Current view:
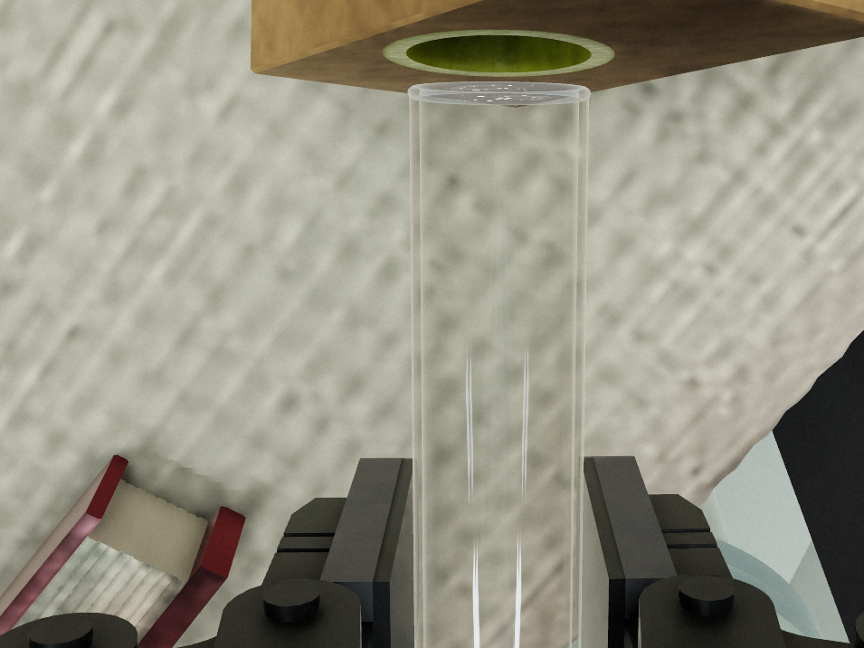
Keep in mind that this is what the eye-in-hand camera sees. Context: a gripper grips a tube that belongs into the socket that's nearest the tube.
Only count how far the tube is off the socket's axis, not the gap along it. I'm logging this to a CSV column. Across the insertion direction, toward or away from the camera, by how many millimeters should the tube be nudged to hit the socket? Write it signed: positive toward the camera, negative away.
-4.3
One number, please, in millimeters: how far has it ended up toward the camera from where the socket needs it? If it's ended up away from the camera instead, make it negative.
+4.3 mm
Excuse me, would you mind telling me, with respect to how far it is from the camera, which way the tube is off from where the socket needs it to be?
Too near the camera
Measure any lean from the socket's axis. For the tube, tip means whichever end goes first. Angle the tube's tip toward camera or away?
away
